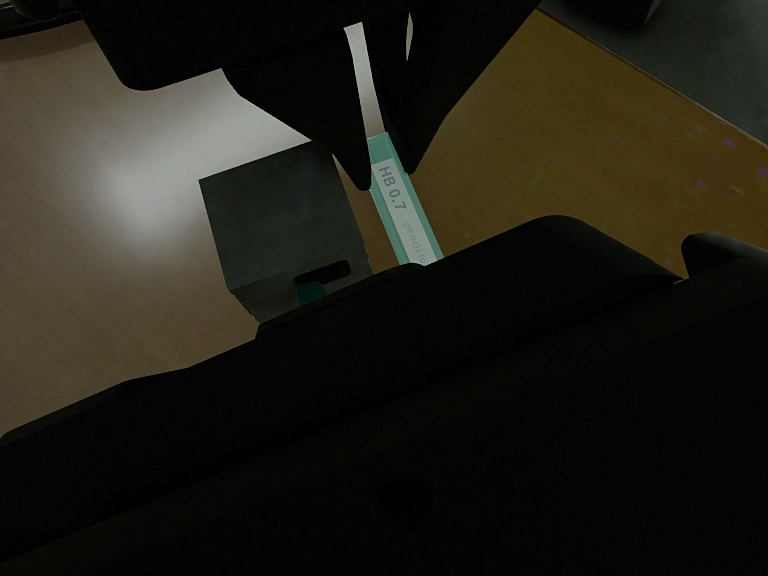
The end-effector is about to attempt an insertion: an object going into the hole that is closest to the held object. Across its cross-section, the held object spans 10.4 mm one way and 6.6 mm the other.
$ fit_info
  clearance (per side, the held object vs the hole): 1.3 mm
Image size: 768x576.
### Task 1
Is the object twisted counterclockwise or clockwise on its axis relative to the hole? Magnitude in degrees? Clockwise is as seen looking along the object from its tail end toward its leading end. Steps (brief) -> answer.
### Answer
Across its leading end, its midline runs from [295, 288] to [320, 282]
Matched to the hole, that would run from [295, 289] to [319, 280]
So it's rolled about 15° clockwise
Answer: clockwise, 15°

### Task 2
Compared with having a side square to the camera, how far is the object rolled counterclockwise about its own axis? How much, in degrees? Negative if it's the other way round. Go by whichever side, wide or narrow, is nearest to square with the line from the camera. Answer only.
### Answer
-10

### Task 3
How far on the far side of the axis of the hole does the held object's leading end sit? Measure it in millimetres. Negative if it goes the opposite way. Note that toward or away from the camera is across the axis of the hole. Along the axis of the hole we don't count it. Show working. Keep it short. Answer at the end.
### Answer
Leading end at [307, 285], hole at [322, 276]
Gap along the axis ≈ 0.3 mm
Pushed straight in, it lands at [307, 283]
Its miss has a component of 2.6 px away from the camera
Scale that way ≈ 1.8 px/mm
Offset = 2.6 / 1.8 = 1.4 mm
Answer: 1.4

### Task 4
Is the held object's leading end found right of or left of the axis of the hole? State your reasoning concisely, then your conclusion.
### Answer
Leading end at [307, 285], hole at [322, 276]
Gap along the axis ≈ 0.3 mm
Pushed straight in, it lands at [307, 283]
Its miss has a component of 16.7 px left
Scale that way ≈ 4.46 px/mm
Offset = 16.7 / 4.46 = 3.7 mm
Answer: left
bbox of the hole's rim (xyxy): [290, 258, 352, 293]
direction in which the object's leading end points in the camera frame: [-0.32, -0.87, 0.38]
